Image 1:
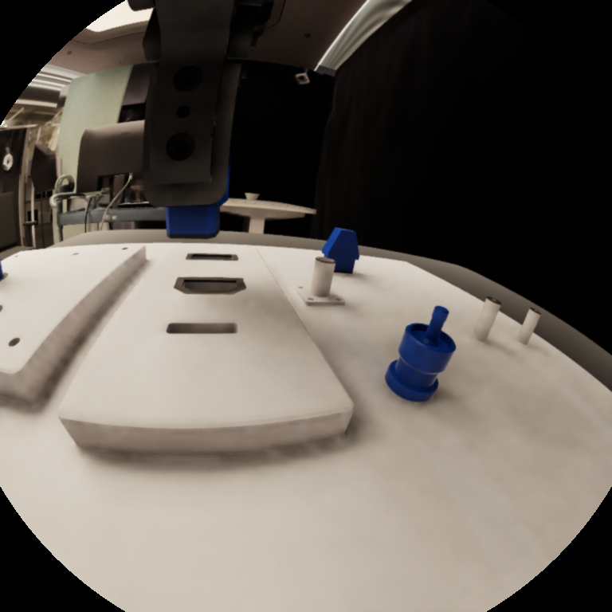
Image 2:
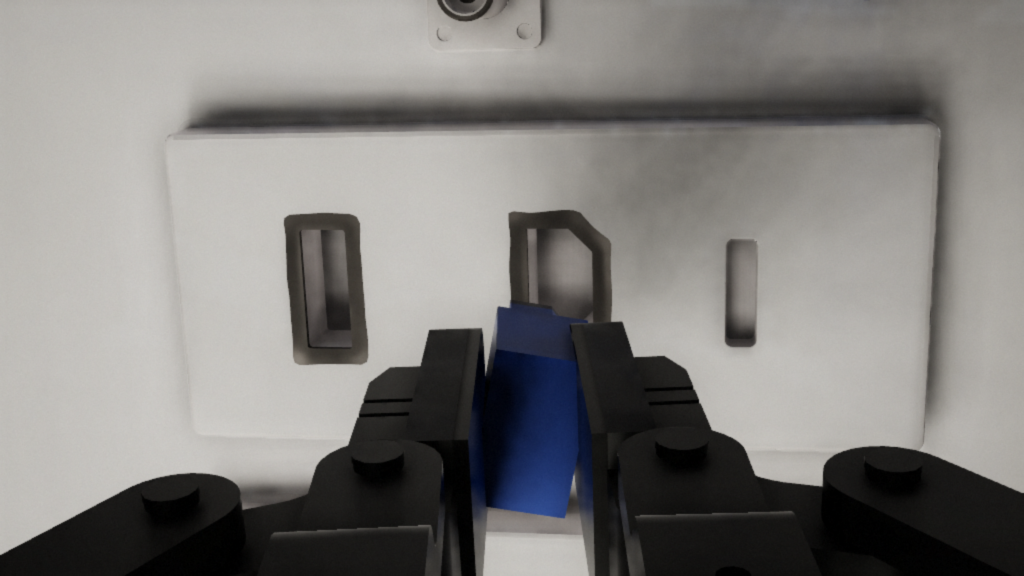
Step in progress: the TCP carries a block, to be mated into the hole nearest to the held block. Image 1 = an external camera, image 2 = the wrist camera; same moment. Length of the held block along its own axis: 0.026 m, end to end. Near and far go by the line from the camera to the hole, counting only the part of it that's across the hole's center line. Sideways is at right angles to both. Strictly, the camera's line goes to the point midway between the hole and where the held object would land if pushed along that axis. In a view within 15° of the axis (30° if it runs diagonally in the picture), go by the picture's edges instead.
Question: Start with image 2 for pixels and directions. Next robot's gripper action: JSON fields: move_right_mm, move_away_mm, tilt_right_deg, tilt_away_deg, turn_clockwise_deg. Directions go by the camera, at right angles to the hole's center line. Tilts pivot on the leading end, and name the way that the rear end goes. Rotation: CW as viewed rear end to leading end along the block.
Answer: {"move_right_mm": 0.0, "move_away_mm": -6.8, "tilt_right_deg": -9, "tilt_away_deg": 0, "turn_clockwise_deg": 0}
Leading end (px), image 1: (192, 234)
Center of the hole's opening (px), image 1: (209, 284)
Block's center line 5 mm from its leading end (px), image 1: (191, 219)
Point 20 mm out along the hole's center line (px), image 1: (211, 223)
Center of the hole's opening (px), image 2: (559, 288)
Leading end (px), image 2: (528, 357)
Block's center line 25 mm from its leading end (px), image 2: (531, 431)
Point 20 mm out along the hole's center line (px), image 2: (543, 323)
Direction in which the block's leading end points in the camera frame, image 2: [0.00, -0.30, 0.95]
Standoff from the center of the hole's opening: 15.8 mm
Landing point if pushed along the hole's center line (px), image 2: (542, 327)
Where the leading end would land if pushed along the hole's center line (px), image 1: (191, 281)
